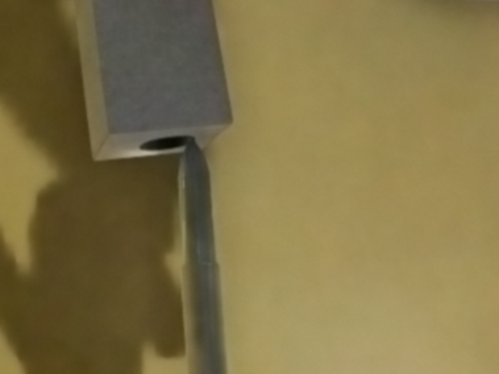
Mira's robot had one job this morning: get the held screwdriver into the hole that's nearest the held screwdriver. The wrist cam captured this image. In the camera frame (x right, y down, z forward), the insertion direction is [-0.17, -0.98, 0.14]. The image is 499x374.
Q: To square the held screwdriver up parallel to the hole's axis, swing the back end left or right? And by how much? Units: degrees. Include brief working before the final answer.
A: Leading end at [191, 141]
30 mm back along its center line: [203, 314]
If it were straight, that would be at [219, 312]
The difference has a component of 16.7 px left
At about 5.9 px/mm, that's 16.7 / 5.9 = 2.8 mm
Its back end leans asin(2.8 / 30) = 5° that way, so its leading end points right
Answer: 5 degrees right

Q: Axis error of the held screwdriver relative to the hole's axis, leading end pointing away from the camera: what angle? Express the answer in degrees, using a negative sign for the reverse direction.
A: +2

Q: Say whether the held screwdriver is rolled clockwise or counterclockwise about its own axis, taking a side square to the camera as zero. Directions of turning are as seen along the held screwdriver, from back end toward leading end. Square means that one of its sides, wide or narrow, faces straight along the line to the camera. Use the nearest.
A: Clockwise
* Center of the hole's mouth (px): [167, 143]
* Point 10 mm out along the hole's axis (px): [176, 199]
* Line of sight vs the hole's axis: 78 degrees

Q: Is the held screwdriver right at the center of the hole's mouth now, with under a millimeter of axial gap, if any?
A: Yes
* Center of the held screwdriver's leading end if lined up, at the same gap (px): [167, 144]
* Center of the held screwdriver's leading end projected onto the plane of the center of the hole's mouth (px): [191, 140]
